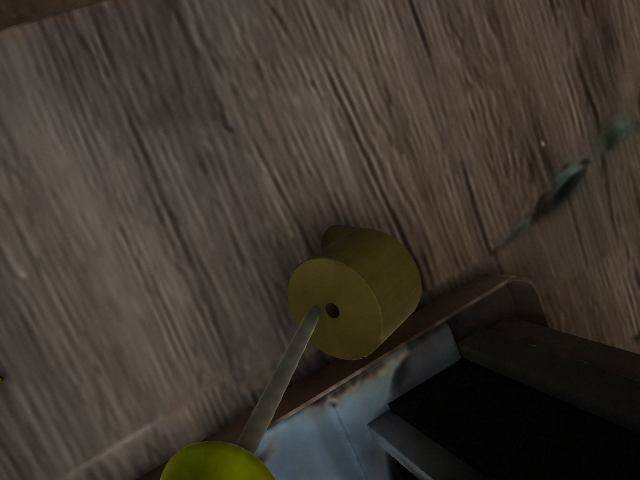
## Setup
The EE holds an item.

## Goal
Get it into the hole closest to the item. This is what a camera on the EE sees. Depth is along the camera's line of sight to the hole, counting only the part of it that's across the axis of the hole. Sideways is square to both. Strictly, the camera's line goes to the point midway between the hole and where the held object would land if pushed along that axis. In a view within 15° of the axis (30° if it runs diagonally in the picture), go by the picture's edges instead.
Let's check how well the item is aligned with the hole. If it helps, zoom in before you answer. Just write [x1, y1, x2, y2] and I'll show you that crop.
[230, 240, 370, 380]
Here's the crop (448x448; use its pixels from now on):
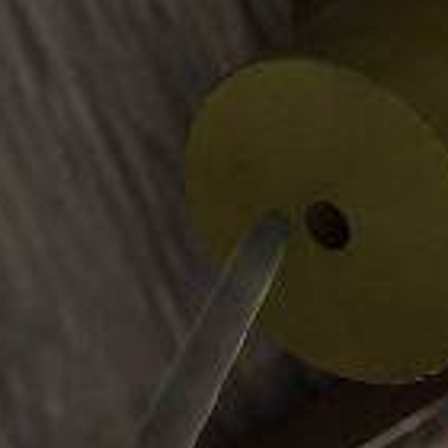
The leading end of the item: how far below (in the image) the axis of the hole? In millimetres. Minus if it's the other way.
-4.4
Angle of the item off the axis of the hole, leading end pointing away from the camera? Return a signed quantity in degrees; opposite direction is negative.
24
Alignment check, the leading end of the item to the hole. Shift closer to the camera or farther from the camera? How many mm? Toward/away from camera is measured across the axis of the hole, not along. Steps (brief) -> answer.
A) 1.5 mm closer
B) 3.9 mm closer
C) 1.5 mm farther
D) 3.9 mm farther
Leading end at (278, 214), hole at (327, 225)
Gap along the axis ≈ 3.4 mm
Pushed straight in, it lands at (296, 200)
Its miss has a component of 9.5 px farther from the camera
Scale that way ≈ 6.2 px/mm
Offset = 9.5 / 6.2 = 1.5 mm
So: A
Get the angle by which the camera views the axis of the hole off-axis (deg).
45
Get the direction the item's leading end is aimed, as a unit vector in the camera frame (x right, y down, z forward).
[0.18, -0.26, 0.95]
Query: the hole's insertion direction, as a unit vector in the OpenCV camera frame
[0.57, -0.36, 0.74]
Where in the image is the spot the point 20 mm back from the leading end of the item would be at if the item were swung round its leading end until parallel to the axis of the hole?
(168, 298)
